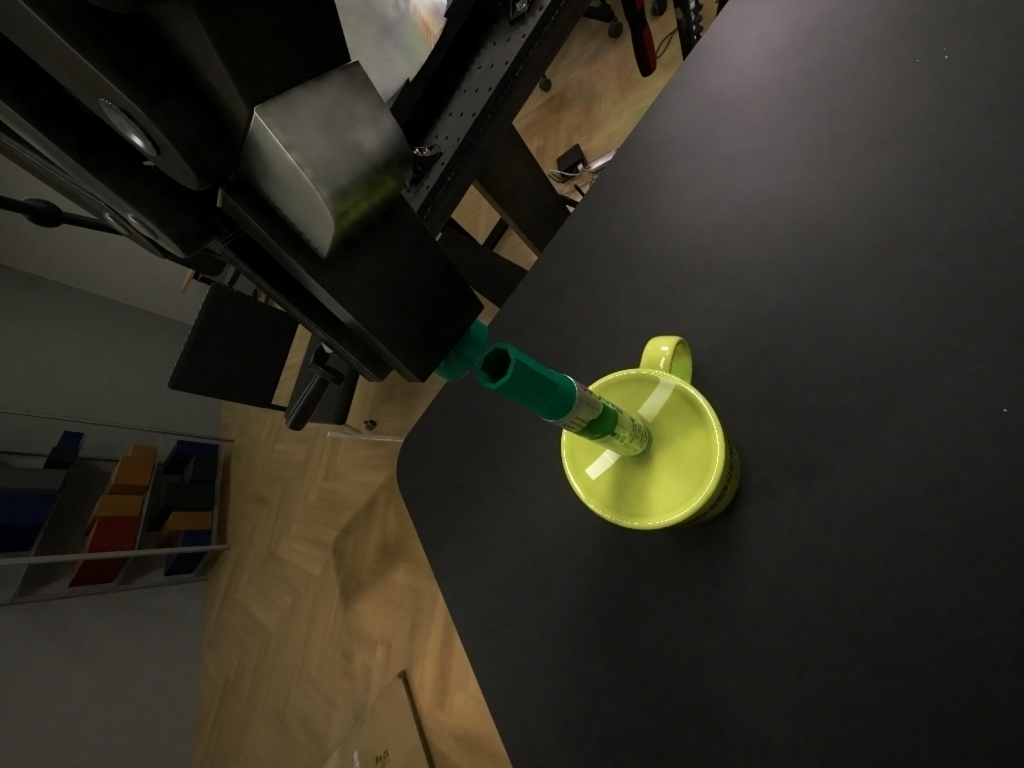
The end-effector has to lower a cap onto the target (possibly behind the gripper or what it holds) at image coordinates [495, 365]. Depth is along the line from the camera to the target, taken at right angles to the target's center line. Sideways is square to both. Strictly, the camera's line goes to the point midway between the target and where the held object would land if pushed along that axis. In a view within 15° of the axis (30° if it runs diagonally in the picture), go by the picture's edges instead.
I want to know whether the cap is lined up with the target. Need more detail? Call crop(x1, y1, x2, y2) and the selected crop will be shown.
crop(410, 290, 550, 430)
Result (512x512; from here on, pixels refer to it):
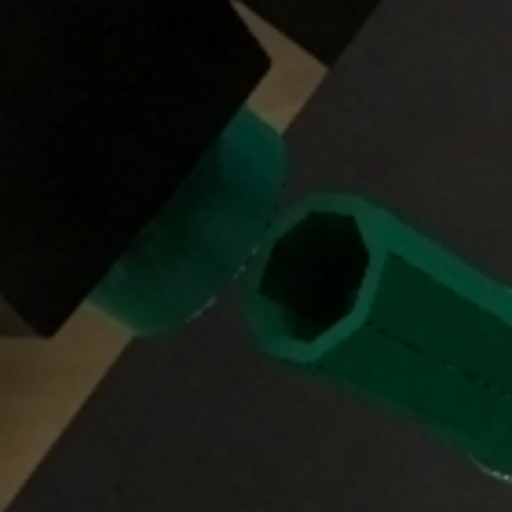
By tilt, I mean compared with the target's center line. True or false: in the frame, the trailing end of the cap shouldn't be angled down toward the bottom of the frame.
False
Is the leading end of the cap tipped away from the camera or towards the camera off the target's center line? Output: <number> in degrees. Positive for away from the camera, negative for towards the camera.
-11
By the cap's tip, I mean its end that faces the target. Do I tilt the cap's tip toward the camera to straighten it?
No.
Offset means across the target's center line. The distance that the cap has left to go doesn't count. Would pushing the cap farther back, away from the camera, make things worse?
Yes
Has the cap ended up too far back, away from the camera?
Yes
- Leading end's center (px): (195, 228)
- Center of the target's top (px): (312, 275)
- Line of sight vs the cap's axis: 62°
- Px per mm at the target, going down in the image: 14.3
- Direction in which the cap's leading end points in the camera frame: [0.64, 0.47, 0.61]
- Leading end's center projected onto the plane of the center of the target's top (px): (258, 261)
